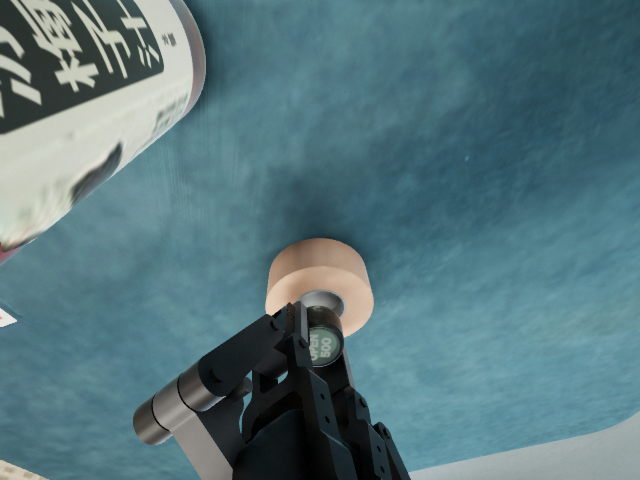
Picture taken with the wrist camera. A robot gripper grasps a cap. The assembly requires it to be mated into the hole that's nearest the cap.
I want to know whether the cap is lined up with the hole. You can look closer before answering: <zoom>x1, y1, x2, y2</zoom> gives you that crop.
<zoom>250, 260, 370, 380</zoom>
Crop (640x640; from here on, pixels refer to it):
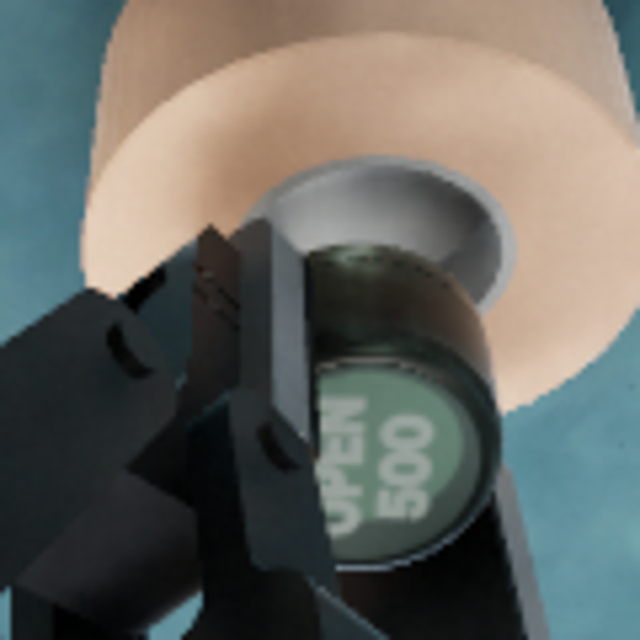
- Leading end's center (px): (356, 355)
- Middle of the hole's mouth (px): (373, 260)
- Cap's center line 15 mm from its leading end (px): (363, 439)
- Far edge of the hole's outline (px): (378, 346)
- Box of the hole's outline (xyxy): [244, 166, 501, 347]
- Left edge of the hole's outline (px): (244, 268)
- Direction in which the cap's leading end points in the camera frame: [-0.06, -0.33, 0.94]
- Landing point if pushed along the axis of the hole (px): (350, 250)
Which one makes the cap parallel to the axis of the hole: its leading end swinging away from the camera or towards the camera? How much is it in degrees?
Towards, 15°
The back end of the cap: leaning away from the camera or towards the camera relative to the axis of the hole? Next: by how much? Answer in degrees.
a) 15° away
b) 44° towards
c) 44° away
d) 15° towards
d
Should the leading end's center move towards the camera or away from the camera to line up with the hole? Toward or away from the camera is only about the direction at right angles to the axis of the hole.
Away
